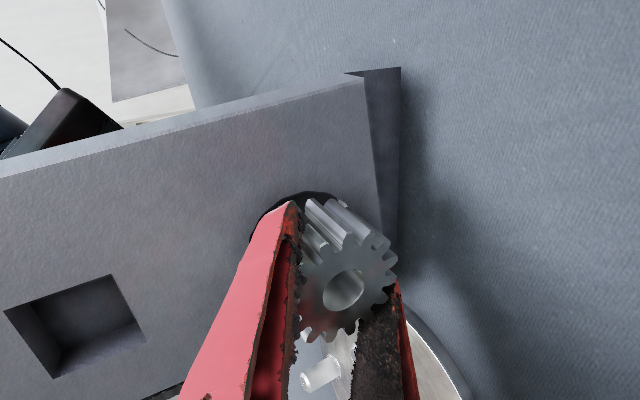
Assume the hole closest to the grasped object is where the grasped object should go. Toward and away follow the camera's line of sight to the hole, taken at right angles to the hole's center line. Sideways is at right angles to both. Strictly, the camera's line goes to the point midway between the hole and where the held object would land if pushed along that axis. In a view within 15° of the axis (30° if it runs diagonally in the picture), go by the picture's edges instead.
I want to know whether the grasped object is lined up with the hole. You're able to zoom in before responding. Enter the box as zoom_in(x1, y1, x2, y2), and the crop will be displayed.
zoom_in(180, 150, 380, 350)
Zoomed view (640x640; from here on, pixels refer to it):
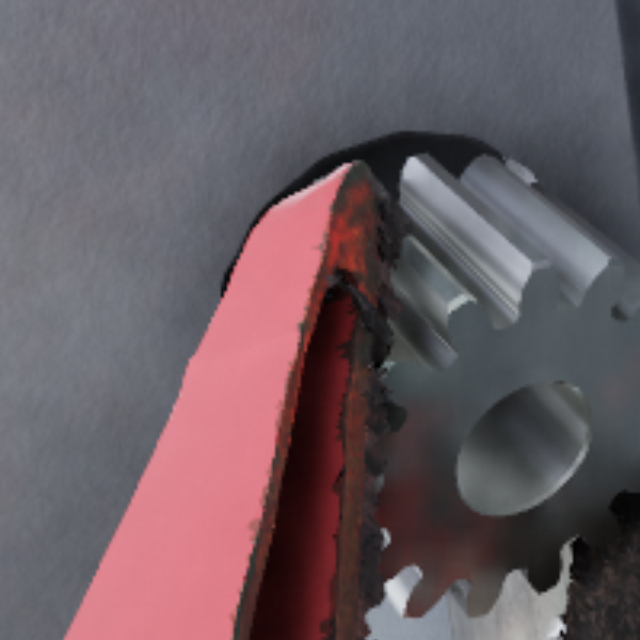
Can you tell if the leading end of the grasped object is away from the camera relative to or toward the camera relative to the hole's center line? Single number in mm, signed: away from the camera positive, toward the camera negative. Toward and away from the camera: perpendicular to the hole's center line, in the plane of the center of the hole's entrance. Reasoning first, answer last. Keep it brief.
Leading end at (412,319), hole at (400,303)
Gap along the axis ≈ 4.0 mm
Pushed straight in, it lands at (401,303)
Its miss has a component of 0.9 px away from the camera
Scale that way ≈ 7.0 px/mm
Offset = 0.9 / 7.0 = 0.1 mm
So: +0.1
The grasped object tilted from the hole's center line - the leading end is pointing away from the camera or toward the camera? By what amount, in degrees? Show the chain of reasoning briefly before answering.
If it were straight, the grasped object would be seen about 36° from end-on
It's seen about 42° from end-on
Its rear end leans 42 - 36 = 6° away from the camera, so its leading end points toward the camera
So: toward, 6 deg
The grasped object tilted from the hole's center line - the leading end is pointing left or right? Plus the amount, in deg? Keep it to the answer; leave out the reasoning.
left, 4 deg
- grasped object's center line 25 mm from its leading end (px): (524,448)
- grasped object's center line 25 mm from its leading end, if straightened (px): (499,443)
